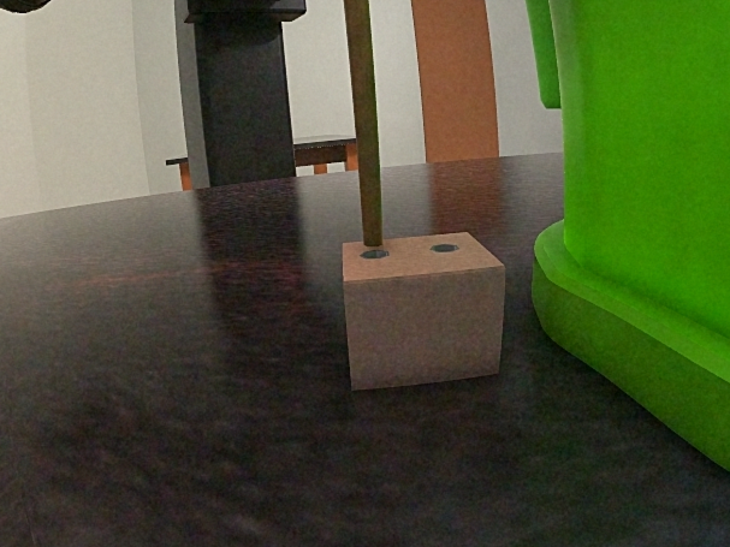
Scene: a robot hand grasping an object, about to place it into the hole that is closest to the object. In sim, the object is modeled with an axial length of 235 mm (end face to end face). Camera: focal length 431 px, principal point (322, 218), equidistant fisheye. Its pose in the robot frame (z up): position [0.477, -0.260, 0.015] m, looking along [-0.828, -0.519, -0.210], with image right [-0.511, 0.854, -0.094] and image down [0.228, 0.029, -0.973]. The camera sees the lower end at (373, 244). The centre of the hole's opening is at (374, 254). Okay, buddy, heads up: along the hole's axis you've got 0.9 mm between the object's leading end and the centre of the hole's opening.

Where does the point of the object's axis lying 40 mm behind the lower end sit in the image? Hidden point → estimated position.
(362, 65)
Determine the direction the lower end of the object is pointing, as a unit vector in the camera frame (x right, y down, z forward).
[0.08, 0.97, 0.21]
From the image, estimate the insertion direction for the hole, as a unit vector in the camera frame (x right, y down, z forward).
[0.09, 0.97, 0.21]
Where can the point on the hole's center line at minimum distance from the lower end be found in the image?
(374, 250)
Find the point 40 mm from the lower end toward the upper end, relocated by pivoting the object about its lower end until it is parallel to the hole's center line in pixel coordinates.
(358, 65)
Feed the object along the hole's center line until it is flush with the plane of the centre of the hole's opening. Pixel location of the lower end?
(373, 247)
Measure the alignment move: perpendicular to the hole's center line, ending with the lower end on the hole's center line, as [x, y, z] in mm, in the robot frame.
[4.6, 2.3, 0.0]
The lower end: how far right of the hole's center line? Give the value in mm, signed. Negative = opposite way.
-0.1
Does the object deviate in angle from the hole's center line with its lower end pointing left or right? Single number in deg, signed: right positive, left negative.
-1
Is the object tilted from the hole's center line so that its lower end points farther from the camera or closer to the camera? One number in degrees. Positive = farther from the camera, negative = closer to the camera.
0
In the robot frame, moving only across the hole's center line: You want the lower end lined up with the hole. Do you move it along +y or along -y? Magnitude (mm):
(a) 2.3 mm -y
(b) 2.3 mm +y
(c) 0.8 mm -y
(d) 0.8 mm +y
b
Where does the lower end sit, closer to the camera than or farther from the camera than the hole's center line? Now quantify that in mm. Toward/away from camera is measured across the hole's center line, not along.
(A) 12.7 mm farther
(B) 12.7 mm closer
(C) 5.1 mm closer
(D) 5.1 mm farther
D
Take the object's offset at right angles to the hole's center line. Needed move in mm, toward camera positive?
5.1 mm
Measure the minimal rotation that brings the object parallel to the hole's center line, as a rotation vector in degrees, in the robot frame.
[1, 0, 0]
